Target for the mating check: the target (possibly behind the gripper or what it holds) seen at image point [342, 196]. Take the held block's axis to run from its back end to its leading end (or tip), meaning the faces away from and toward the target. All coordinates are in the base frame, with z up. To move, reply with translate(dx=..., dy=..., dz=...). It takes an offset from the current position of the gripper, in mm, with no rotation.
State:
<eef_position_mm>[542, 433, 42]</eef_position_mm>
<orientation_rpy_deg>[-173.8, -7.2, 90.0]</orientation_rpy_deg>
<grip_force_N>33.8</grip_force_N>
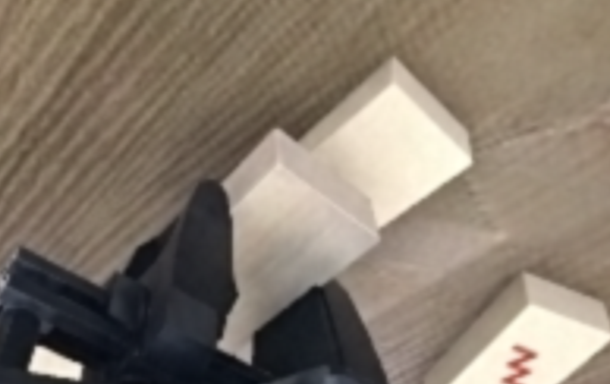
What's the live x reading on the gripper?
542

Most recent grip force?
33.8 N

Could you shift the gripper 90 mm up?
translate(dx=0, dy=0, dz=90)

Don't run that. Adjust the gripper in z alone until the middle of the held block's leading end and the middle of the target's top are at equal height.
translate(dx=0, dy=0, dz=-21)
